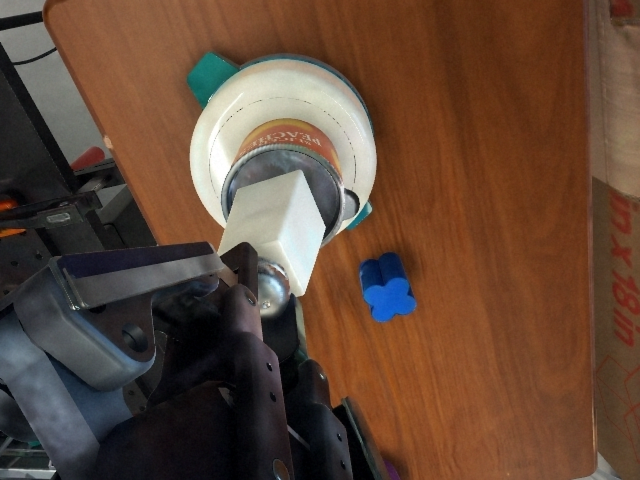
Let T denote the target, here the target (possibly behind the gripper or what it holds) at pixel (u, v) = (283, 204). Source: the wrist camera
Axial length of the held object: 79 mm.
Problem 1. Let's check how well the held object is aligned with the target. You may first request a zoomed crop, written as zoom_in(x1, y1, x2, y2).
zoom_in(160, 110, 400, 350)
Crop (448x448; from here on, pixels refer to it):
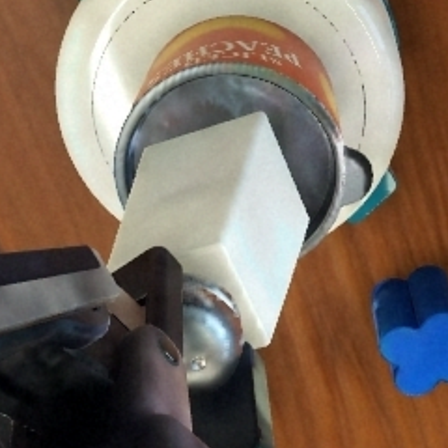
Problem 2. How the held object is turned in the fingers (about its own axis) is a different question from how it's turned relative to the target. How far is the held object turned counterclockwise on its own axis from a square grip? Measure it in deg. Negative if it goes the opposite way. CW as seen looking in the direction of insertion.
-14
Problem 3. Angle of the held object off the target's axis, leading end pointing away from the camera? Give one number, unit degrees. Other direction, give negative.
-5
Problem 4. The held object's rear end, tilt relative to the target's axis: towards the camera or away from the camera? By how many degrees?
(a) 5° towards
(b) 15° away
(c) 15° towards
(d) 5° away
d
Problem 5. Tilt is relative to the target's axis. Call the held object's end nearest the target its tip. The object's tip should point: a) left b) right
a
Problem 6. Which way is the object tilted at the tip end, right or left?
Right
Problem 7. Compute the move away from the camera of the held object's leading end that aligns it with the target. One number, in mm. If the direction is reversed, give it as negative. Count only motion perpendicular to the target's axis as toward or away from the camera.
0
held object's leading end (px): (228,183)
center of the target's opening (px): (231,177)
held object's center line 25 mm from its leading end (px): (214,231)
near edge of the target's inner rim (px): (244,75)
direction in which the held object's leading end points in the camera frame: [0.07, -0.53, 0.85]
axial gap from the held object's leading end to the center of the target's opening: 5 mm
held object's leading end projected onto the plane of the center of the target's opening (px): (229,176)
